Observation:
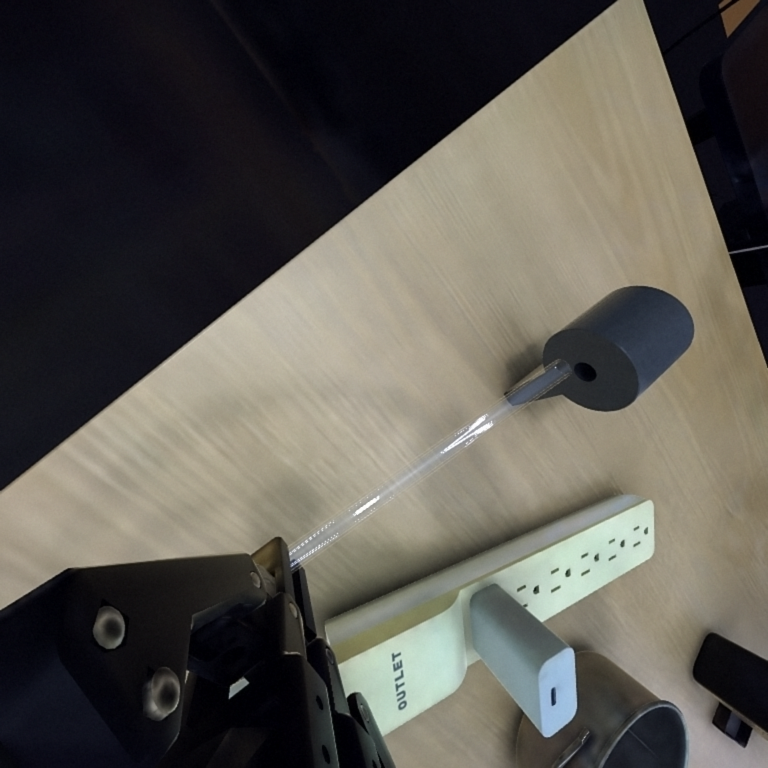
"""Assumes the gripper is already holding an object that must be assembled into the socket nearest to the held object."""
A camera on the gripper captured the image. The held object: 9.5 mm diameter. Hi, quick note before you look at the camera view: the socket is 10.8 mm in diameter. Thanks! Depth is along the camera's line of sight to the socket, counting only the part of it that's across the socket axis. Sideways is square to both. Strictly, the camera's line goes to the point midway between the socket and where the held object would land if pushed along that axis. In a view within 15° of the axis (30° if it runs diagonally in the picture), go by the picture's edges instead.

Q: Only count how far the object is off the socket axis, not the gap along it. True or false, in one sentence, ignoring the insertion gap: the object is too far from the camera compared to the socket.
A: True, it is too far from the camera.
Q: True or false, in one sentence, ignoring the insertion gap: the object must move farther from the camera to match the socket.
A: False, it must not move farther from the camera.
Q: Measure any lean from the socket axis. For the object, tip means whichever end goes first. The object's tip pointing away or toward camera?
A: toward
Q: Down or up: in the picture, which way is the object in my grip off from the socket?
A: up
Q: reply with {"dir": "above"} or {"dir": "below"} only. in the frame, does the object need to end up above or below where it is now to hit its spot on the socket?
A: {"dir": "below"}
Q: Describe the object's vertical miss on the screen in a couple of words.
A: Too far up
